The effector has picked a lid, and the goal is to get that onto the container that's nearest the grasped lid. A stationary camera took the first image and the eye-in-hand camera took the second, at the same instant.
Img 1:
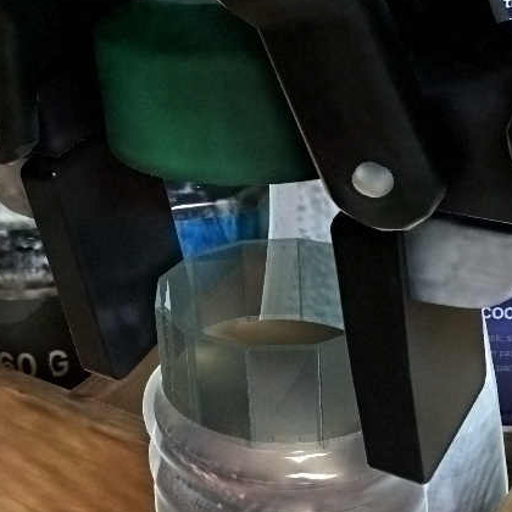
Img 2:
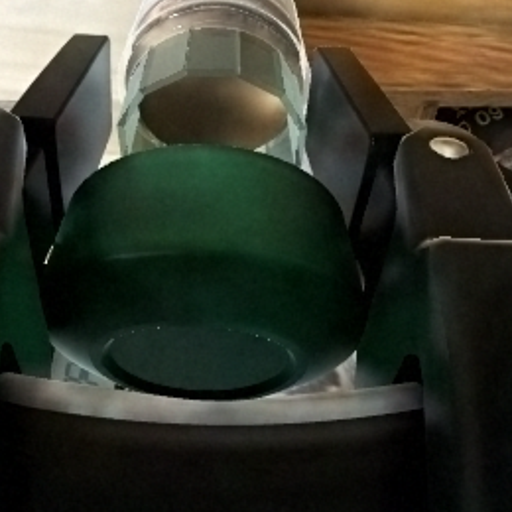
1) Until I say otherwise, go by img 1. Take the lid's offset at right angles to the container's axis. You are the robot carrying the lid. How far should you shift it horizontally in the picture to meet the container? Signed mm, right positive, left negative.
+1.1 mm

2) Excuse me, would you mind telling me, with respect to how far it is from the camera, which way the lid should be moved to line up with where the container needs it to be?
Farther from the camera
